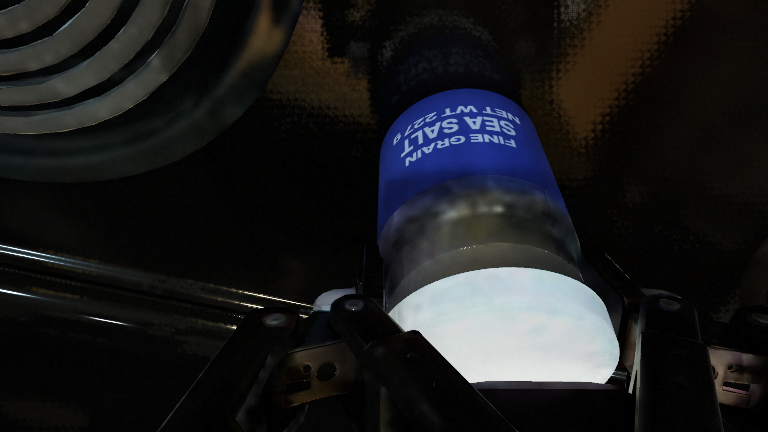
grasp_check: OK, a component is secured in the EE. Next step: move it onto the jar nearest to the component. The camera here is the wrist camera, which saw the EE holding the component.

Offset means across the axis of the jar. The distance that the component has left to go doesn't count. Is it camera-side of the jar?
No.
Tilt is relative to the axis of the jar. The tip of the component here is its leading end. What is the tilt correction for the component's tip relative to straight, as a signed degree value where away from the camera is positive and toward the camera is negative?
+3°
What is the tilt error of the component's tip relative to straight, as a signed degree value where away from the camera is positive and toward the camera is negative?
-3°
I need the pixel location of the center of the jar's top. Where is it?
[485, 315]
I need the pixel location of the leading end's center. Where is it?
[490, 338]
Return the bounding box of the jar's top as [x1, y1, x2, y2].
[386, 244, 587, 369]
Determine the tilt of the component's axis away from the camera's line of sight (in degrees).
59°
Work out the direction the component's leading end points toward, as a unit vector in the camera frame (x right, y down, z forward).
[-0.01, -0.70, 0.72]
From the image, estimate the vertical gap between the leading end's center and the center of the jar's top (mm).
5 mm
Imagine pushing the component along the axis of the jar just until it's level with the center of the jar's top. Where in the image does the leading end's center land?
[487, 324]
